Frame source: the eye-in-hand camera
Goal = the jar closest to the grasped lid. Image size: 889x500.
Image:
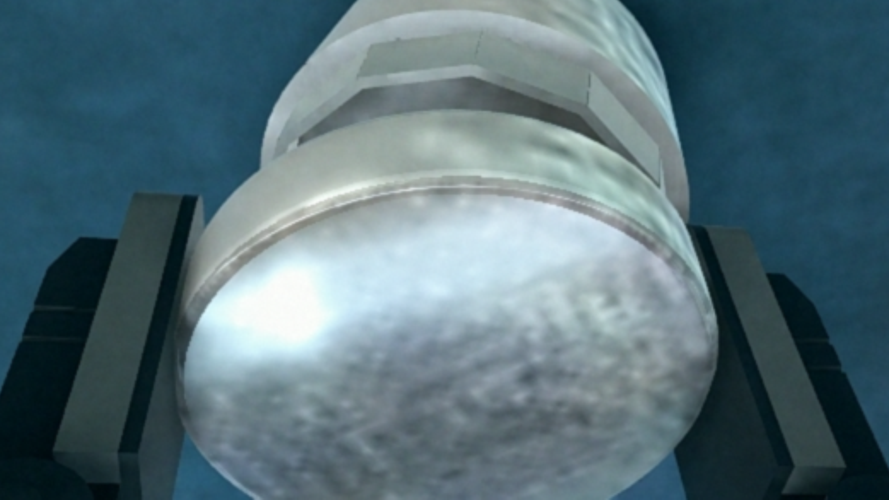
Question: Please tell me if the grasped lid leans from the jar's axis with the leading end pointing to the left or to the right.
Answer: left

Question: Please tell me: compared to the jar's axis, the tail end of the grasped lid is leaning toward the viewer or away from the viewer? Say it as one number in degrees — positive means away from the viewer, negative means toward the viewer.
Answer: +1

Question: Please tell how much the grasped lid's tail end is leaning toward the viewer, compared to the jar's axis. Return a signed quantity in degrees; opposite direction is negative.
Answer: -1
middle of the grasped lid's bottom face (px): (446, 312)
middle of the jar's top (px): (462, 247)
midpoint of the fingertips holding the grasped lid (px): (443, 284)
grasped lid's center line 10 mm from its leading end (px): (450, 381)
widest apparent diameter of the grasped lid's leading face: 510 px
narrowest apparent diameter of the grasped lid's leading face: 362 px
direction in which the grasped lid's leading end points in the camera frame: [-0.09, -0.63, 0.77]
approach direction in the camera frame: [0.10, -0.58, 0.81]
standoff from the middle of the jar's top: 11.3 mm
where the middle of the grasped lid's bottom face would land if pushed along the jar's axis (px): (461, 249)
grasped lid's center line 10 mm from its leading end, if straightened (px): (431, 376)
